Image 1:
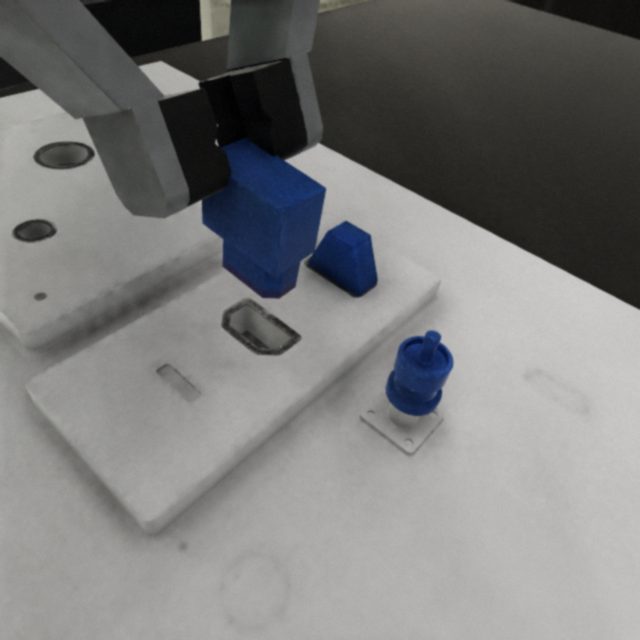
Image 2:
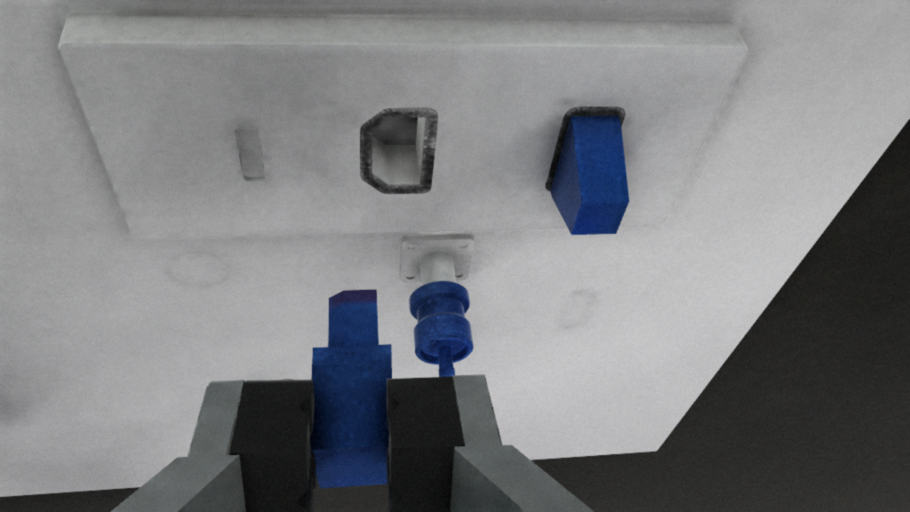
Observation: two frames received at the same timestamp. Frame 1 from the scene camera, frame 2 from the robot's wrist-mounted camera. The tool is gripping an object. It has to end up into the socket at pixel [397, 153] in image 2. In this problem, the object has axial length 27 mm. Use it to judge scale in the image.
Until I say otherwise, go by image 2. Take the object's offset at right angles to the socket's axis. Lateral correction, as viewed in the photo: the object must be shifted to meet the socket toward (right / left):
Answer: Right
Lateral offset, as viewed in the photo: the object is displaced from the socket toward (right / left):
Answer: Left
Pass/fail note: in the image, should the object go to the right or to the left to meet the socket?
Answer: To the right
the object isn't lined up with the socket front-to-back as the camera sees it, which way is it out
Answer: back, away from the camera
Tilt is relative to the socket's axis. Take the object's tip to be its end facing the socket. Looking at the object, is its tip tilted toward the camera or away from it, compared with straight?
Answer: toward
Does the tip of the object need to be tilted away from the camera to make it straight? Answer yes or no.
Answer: yes
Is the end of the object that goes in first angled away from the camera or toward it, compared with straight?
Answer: toward
